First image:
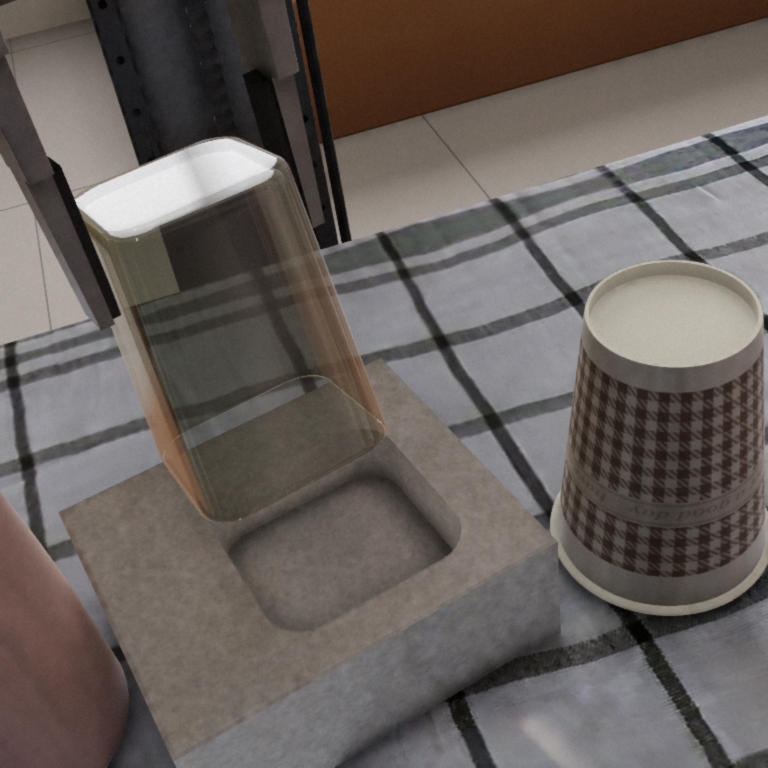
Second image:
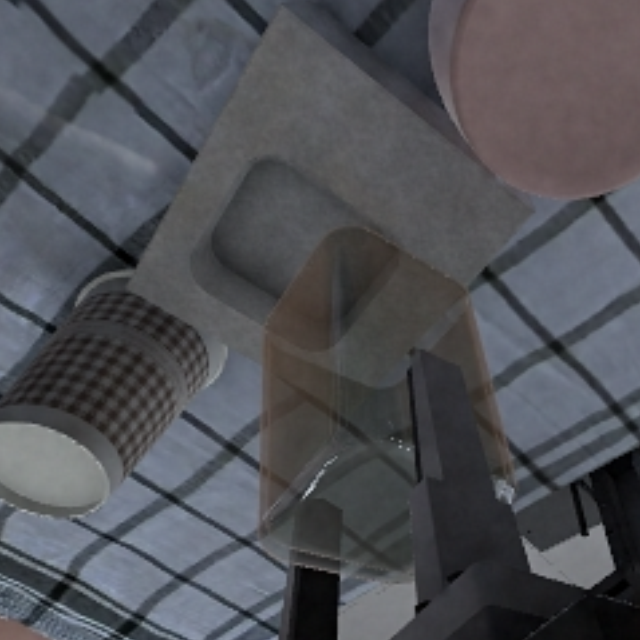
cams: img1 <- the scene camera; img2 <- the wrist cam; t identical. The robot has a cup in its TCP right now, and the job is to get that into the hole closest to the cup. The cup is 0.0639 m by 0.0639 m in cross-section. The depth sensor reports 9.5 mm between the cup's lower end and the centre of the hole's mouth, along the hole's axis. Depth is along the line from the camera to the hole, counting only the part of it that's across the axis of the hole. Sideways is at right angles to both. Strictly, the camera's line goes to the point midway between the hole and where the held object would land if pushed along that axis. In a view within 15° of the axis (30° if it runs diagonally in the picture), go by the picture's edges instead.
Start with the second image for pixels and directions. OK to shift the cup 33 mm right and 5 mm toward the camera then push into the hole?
Not yet. That move goes the wrong way. Swing the cup's tail end 12° left and 2° toward the camera, pivoting on its leading end. Move the cup 33 mm left and 5 mm toward the camera. Then guide it straight in.
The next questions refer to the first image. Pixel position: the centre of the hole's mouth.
(332, 521)
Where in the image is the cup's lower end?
(270, 442)
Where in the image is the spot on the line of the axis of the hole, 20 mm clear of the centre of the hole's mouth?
(321, 477)
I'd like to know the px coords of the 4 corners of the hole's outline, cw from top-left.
(196, 504), (371, 417), (478, 538), (284, 647)
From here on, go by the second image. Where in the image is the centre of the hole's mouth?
(294, 263)
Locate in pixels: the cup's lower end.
(368, 316)
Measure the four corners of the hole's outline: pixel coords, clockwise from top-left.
(258, 139), (413, 250), (322, 362), (177, 275)
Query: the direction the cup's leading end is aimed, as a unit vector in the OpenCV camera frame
[-0.17, -0.62, 0.76]
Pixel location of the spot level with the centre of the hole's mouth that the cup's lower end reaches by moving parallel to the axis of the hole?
(371, 305)
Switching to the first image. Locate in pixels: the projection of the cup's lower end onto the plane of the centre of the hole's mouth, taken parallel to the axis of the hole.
(276, 462)
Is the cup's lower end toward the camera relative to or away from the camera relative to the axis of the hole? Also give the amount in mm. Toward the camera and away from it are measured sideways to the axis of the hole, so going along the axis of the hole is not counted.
31 mm away
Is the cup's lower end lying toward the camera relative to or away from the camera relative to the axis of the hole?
Away
